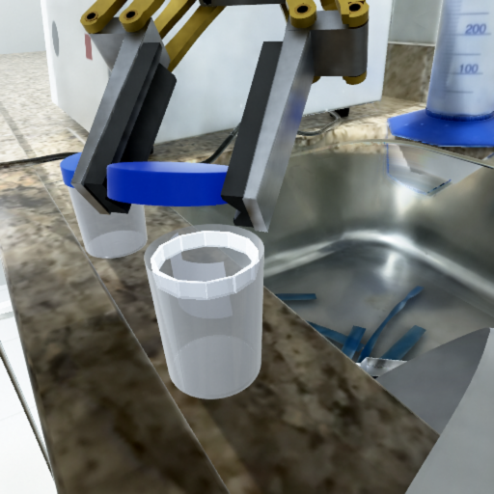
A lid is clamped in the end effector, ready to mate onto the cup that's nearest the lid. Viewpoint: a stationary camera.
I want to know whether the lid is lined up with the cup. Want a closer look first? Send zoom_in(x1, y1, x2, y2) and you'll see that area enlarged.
zoom_in(50, 70, 330, 350)
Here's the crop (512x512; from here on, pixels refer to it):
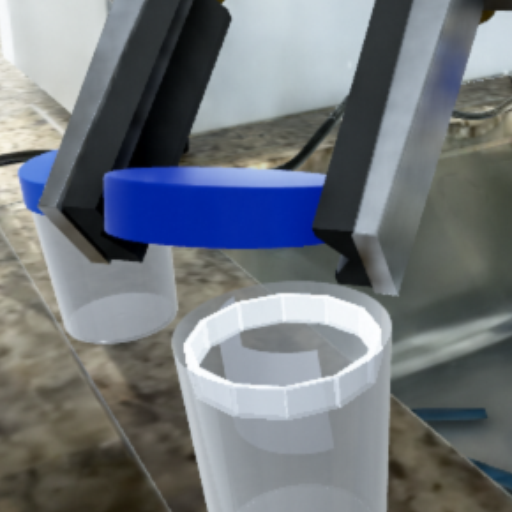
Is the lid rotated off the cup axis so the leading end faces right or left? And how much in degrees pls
7° left
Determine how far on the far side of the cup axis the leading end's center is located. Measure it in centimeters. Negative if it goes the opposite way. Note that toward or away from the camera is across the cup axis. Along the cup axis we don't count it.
0.5
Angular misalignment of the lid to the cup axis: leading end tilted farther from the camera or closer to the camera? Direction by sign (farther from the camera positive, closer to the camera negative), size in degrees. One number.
-14
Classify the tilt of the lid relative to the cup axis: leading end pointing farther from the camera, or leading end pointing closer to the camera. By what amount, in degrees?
14° closer
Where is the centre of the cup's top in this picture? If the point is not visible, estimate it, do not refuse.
(283, 336)
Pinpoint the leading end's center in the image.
(228, 229)
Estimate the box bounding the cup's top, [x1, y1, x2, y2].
[183, 293, 380, 389]
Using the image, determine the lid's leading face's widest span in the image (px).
241
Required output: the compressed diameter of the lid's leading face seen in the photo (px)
34
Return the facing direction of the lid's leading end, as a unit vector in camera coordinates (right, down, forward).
[-0.04, 0.97, 0.24]
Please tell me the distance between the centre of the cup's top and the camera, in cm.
16.8 cm
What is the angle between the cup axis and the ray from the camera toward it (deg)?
61
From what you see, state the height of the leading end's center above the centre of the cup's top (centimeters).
2.2
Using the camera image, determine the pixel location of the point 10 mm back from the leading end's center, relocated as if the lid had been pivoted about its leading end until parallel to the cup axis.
(222, 179)
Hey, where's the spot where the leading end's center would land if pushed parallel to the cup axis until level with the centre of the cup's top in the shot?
(240, 329)
